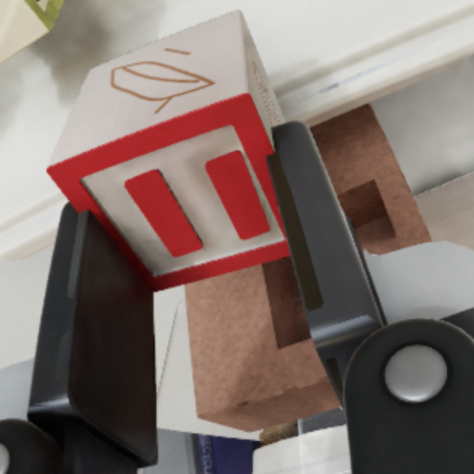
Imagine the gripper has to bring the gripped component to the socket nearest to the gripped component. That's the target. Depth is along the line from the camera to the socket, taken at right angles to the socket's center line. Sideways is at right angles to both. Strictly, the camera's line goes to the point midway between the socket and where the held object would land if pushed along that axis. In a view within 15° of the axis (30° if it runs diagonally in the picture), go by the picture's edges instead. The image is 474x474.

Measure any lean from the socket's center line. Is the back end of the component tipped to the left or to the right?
right

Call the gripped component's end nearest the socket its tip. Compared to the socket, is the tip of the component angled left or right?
Left.

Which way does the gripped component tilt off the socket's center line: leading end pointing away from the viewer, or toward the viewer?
Toward

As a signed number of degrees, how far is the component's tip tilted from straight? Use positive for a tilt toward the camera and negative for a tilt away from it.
+5°

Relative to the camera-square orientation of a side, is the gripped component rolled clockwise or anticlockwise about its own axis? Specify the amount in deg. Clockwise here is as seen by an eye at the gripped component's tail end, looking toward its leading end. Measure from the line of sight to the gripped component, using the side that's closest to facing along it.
Clockwise, 19°

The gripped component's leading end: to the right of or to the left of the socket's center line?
Left

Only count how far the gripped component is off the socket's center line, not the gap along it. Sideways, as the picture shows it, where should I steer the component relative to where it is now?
Further right

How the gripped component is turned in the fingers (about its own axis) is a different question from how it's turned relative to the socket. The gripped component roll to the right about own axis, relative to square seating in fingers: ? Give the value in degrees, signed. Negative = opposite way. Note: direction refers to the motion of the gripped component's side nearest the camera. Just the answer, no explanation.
-5

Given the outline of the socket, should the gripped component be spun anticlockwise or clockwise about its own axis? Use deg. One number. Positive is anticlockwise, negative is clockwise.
+1
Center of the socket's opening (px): [329, 261]
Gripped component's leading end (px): [224, 211]
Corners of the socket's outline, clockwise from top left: [255, 231], [374, 178], [419, 297], [277, 349]
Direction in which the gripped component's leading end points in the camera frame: [0.33, 0.67, 0.67]
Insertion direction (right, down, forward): [0.47, 0.48, 0.74]
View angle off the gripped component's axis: 50°
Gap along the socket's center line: 37.6 mm
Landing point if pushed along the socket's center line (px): [304, 288]
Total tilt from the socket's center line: 14°
